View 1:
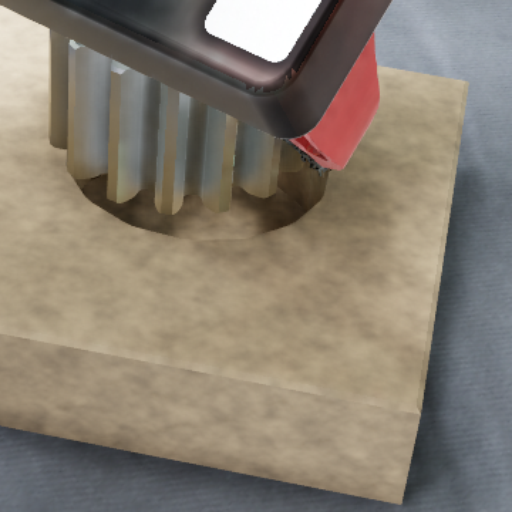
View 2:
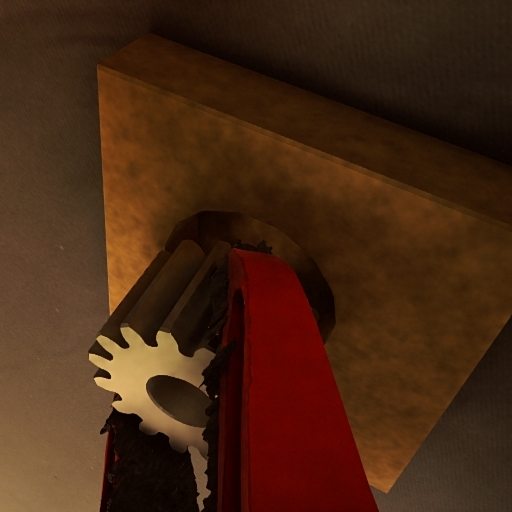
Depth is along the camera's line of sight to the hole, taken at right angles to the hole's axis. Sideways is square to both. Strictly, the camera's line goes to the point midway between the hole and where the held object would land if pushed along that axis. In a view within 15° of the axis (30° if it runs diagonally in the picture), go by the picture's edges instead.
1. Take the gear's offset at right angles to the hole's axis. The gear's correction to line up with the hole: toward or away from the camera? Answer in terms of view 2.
Toward
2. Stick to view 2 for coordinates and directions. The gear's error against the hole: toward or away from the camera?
Away
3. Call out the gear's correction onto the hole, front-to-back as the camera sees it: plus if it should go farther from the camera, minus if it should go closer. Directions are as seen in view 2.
-3.5 mm
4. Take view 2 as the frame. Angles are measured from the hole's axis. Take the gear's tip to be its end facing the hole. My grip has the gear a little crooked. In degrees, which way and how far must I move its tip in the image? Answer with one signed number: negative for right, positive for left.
-4.5°
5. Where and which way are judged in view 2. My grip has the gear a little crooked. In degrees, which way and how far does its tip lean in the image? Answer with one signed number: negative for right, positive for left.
4.5°
